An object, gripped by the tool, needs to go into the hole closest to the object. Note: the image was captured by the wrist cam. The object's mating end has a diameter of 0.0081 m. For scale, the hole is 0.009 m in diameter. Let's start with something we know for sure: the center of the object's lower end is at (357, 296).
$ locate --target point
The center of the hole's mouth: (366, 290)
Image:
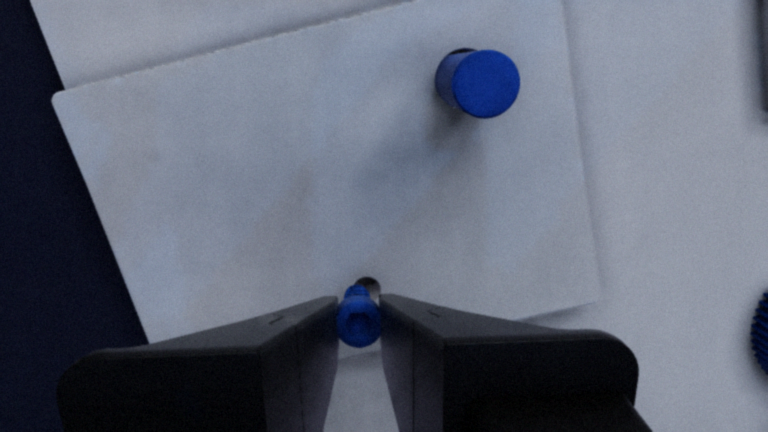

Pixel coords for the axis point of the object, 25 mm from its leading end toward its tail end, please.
(358, 322)
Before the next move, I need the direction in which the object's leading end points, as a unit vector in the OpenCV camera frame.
[-0.07, -0.12, 0.99]
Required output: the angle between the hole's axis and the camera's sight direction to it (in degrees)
24°
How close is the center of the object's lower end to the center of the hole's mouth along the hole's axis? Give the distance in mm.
8.4 mm
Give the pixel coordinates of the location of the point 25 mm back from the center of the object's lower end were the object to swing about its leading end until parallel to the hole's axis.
(353, 336)
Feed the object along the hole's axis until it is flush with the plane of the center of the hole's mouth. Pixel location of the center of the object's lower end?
(357, 285)
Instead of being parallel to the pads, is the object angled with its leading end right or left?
Left
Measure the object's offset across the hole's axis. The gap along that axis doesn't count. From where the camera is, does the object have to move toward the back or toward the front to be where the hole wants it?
back
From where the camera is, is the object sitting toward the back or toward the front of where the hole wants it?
front
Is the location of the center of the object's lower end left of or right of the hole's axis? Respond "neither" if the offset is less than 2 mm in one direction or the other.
Left
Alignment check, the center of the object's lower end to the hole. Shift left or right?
Right
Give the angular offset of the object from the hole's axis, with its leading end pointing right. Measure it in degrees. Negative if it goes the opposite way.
-3
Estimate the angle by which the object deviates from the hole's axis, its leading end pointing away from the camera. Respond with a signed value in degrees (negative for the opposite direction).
10
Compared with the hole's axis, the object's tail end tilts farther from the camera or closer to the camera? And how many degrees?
Closer, 10°
